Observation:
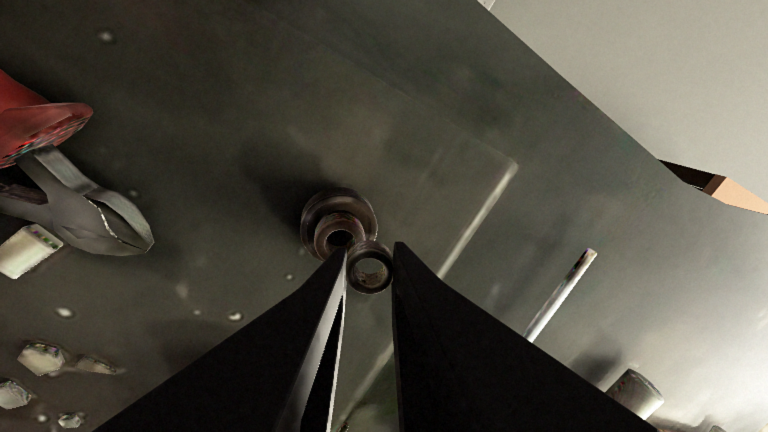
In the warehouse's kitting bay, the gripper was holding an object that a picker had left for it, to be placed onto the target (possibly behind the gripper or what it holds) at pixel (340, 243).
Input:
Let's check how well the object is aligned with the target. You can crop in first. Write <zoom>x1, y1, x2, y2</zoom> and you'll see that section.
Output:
<zoom>260, 150, 430, 320</zoom>
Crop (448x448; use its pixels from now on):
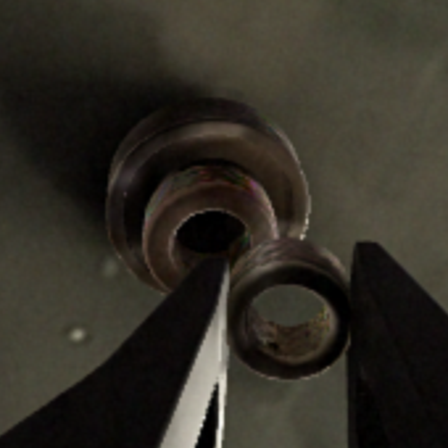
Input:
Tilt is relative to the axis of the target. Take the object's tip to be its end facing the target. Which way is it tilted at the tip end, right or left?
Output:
right
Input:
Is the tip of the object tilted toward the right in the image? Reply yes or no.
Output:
yes
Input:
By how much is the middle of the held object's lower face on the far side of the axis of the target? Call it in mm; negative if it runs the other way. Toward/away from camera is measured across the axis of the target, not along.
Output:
1.5
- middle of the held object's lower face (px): (288, 291)
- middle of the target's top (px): (212, 247)
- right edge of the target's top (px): (279, 234)
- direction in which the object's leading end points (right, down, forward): [-0.04, -0.33, 0.94]
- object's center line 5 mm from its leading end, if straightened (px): (294, 313)
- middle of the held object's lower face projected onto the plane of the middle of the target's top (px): (276, 244)
